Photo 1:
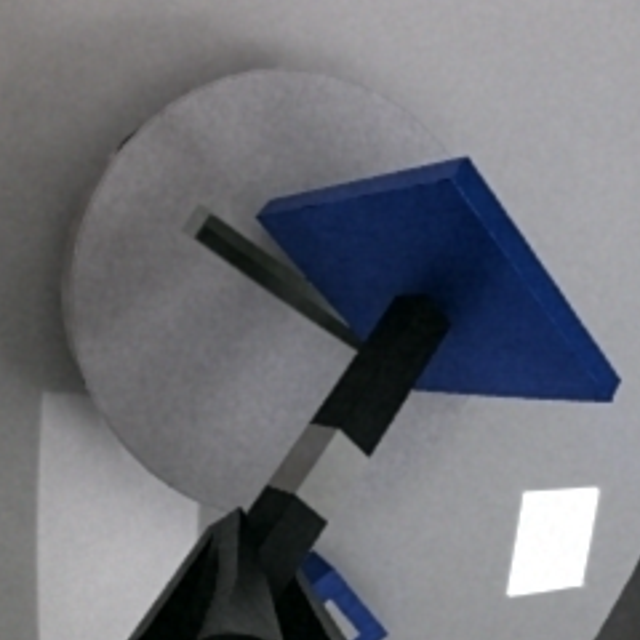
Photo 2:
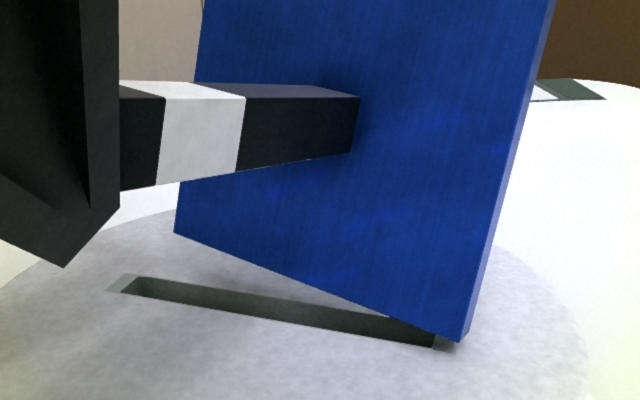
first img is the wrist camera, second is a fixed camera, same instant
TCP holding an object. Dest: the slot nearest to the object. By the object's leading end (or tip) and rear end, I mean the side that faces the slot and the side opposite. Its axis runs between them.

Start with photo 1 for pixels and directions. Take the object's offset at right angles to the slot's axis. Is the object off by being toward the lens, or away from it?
Away from the lens, 8.9 mm.
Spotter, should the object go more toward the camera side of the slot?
Yes
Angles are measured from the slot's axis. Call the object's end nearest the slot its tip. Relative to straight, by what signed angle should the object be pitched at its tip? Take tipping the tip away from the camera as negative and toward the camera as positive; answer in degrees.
-12°
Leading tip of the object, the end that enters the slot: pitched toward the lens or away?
Toward the lens
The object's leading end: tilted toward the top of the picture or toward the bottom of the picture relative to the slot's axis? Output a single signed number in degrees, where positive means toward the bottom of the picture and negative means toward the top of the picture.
7
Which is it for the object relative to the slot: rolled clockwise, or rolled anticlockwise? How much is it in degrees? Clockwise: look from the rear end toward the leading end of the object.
Clockwise, 11 deg
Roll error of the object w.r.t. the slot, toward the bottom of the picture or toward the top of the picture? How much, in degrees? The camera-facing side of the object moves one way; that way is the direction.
Up, 11 deg
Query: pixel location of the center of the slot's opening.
(305, 298)
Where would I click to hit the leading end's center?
(341, 301)
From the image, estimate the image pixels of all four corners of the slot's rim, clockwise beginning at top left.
(210, 212), (404, 349), (391, 373), (193, 237)
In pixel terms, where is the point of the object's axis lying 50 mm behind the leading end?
(464, 297)
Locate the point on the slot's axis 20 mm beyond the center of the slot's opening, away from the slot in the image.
(332, 303)
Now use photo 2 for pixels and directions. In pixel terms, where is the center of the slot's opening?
(271, 308)
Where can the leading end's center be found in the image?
(308, 278)
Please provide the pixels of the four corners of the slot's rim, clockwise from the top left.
(119, 292), (139, 275), (438, 325), (431, 348)
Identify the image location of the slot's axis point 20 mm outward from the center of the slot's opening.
(267, 231)
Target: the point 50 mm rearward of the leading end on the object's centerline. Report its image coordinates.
(349, 63)
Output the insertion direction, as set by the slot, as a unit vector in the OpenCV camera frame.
[0.01, 0.92, 0.39]
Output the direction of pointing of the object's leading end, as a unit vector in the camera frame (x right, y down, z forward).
[-0.18, 0.95, 0.25]
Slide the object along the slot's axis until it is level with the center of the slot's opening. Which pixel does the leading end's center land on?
(308, 304)
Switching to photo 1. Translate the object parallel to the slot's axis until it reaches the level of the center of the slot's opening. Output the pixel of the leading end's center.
(332, 300)
